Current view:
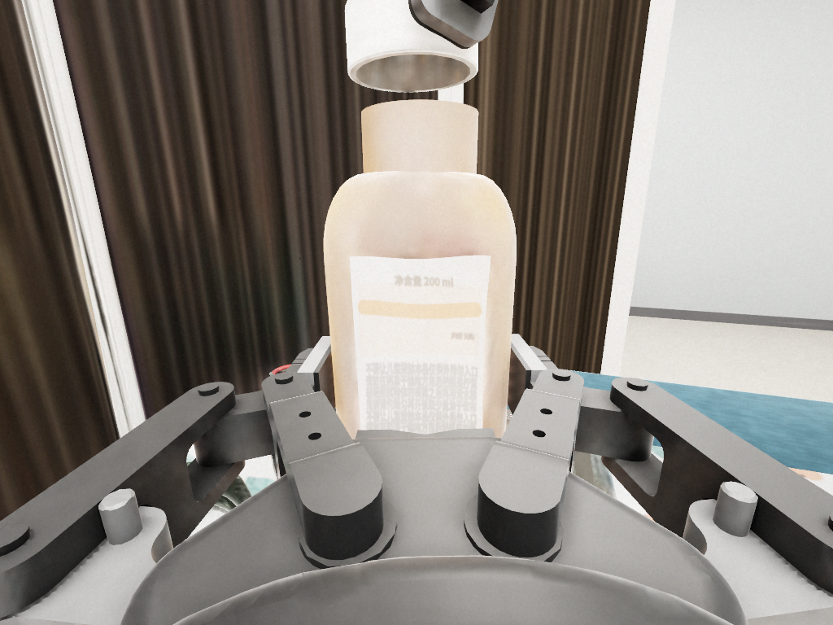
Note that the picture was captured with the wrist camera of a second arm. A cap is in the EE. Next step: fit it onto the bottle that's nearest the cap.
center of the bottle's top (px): (419, 114)
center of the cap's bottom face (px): (413, 75)
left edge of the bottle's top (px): (360, 115)
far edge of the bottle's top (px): (419, 126)
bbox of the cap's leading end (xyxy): [348, 51, 478, 92]
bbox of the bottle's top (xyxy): [361, 99, 478, 126]
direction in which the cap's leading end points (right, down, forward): [0.03, 0.96, 0.28]
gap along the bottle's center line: 13 mm
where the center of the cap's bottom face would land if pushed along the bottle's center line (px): (413, 118)
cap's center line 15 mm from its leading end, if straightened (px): (412, 20)

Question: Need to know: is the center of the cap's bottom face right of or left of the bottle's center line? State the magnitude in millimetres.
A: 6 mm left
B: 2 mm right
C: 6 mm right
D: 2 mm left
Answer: D

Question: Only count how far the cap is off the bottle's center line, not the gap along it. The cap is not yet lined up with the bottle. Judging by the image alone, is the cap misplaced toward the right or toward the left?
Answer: Toward the left

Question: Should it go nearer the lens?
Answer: Yes

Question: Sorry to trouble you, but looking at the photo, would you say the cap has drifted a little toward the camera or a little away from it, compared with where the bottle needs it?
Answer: away
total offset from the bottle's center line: 6 mm
